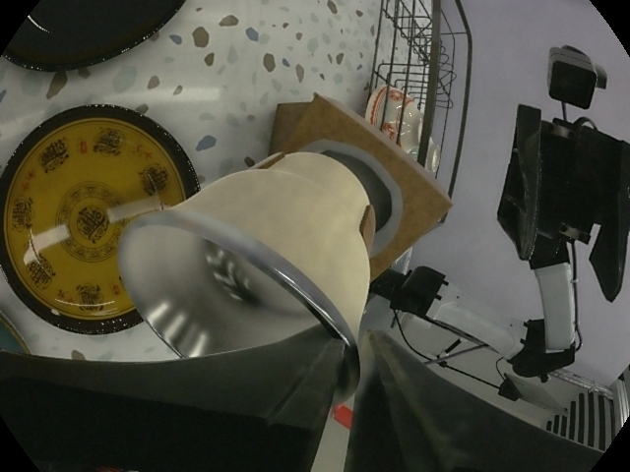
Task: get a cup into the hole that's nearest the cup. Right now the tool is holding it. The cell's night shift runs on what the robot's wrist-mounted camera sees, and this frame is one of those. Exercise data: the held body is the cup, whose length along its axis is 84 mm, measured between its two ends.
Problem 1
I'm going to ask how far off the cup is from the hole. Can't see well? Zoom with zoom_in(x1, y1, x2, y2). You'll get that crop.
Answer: zoom_in(110, 90, 480, 460)
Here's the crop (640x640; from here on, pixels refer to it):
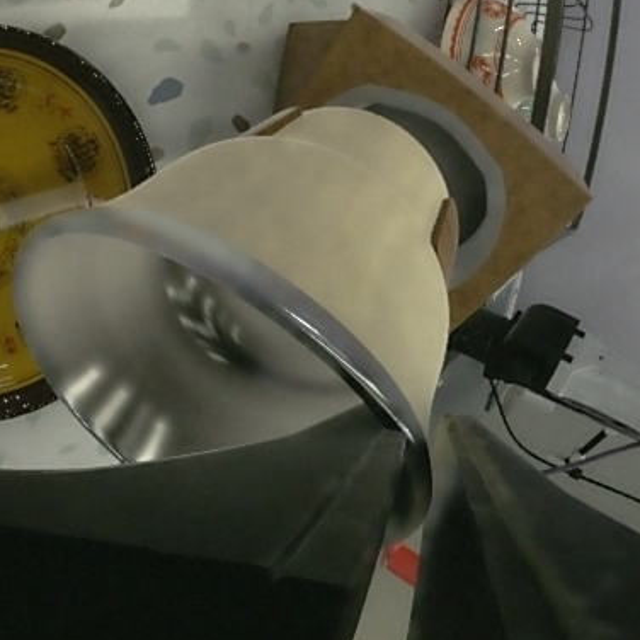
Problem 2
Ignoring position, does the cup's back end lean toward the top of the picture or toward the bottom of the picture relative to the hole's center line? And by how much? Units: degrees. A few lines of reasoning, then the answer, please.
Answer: Leading end at [344, 211]
50 mm back along its center line: [269, 314]
If it were straight, that would be at [249, 289]
The difference has a component of 22.0 px toward the bottom of the picture
At about 4.16 px/mm, that's 22.0 / 4.16 = 5.3 mm
Its back end leans asin(5.3 / 50) = 6° that way, so its leading end points toward the top of the picture
=> down, 6°
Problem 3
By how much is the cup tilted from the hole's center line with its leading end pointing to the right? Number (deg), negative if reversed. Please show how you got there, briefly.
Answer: Leading end at [344, 211]
50 mm back along its center line: [269, 314]
If it were straight, that would be at [249, 289]
The difference has a component of 16.8 px to the right
At about 4.17 px/mm, that's 16.8 / 4.17 = 4.0 mm
Its back end leans asin(4.0 / 50) = 5° that way, so its leading end points to the left
=> -5
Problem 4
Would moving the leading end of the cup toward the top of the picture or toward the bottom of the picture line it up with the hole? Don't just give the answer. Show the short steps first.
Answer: Leading end at [344, 211], hole at [389, 198]
Gap along the axis ≈ 30.9 mm
Pushed straight in, it lands at [377, 184]
Its miss has a component of 12.5 px toward the top of the picture
Scale that way ≈ 2.64 px/mm
Offset = 12.5 / 2.64 = 4.7 mm
=> down
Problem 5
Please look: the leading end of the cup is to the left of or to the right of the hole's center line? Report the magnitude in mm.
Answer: left, 4.7 mm
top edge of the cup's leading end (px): [339, 105]
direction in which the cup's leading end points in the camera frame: [0.29, -0.50, 0.82]
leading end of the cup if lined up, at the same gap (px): [358, 228]
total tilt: 8°
